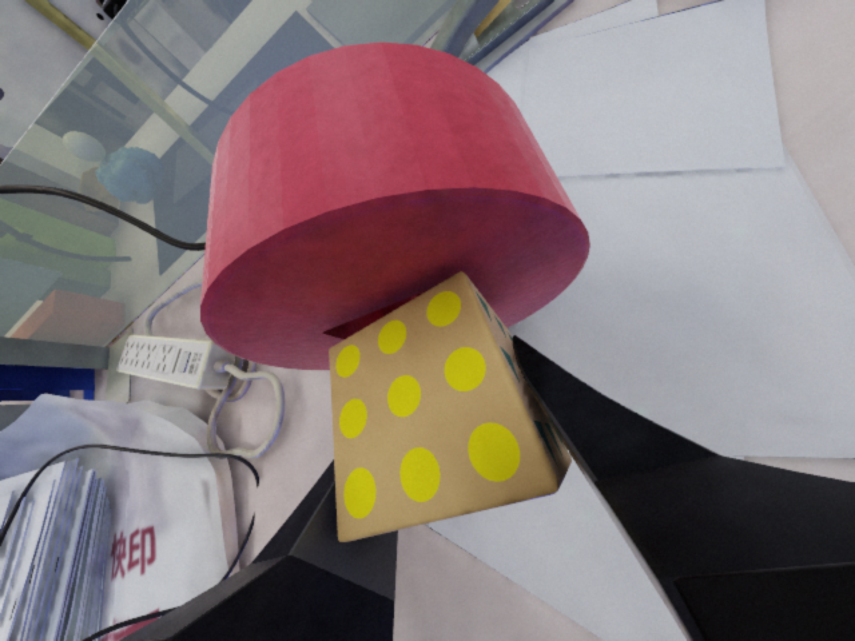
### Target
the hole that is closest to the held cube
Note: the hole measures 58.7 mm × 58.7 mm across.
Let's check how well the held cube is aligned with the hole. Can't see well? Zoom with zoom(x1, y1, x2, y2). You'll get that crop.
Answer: zoom(190, 160, 610, 580)
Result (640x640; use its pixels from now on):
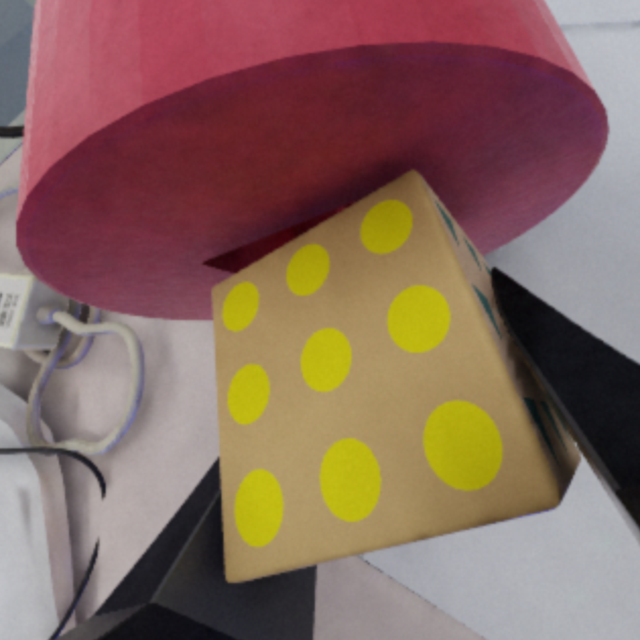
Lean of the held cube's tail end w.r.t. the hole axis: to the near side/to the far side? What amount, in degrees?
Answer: 11 degrees to the near side
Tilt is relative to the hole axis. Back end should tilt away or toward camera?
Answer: away
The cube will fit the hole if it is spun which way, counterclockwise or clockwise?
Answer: clockwise
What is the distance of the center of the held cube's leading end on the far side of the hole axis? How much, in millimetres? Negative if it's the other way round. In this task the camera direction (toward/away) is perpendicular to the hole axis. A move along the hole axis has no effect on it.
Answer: -9.9
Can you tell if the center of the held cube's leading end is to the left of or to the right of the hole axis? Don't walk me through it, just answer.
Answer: right
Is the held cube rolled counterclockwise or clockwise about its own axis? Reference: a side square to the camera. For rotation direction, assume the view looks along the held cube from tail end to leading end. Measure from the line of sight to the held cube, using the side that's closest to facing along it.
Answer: counterclockwise
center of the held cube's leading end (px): (364, 270)
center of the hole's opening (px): (342, 252)
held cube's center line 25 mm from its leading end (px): (389, 357)
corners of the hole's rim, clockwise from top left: (198, 263), (406, 180), (447, 245), (306, 293)
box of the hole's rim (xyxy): [198, 180, 447, 293]
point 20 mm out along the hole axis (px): (356, 315)
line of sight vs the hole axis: 71 degrees
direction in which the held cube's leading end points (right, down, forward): [-0.24, -0.82, 0.52]
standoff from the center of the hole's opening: 10.0 mm
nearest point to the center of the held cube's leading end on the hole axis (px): (349, 283)
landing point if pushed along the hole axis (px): (356, 237)
